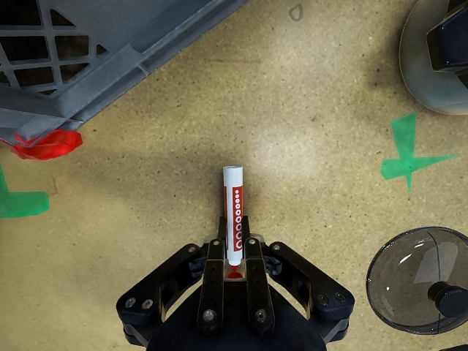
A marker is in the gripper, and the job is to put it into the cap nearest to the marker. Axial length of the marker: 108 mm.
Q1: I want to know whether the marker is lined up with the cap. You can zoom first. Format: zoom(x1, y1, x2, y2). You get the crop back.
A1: zoom(190, 230, 290, 330)
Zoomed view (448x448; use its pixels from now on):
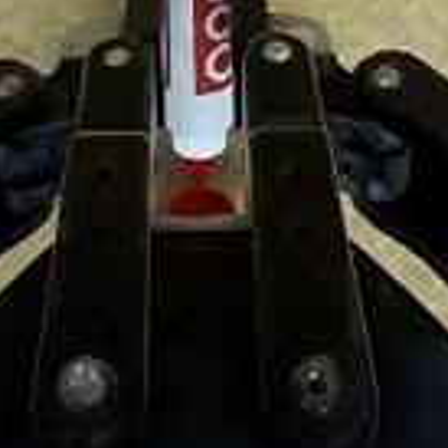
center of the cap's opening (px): [200, 211]
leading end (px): [199, 181]
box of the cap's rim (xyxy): [172, 192, 229, 231]
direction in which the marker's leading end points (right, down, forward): [0.02, 0.99, 0.16]
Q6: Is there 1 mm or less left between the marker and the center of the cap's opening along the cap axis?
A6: no
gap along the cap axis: 6.1 mm
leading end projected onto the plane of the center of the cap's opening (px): [200, 206]
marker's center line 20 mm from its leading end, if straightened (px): [197, 101]
